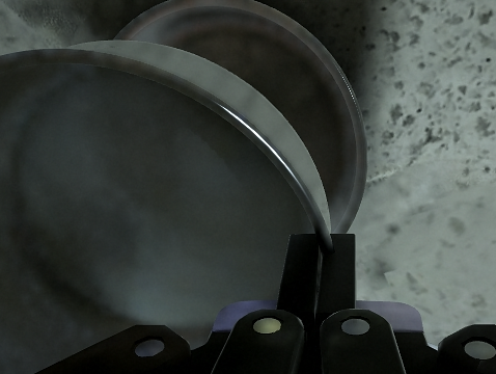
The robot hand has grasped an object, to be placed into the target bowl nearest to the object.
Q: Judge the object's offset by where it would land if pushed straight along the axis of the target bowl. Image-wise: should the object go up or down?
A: Down
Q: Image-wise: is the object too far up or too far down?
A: Too far up
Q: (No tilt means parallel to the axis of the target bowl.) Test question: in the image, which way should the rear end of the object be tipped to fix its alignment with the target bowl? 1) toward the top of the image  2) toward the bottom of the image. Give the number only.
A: 1
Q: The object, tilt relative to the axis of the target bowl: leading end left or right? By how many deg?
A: Left, 8.6°
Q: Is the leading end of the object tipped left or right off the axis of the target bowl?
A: Left
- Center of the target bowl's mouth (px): (216, 153)
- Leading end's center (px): (160, 206)
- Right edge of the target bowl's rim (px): (359, 164)
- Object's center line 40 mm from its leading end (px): (106, 283)
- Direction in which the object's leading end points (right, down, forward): [0.12, -0.42, 0.90]
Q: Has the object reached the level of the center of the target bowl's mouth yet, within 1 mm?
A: No
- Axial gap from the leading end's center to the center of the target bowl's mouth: 85 mm
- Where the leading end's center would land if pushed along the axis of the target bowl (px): (254, 139)
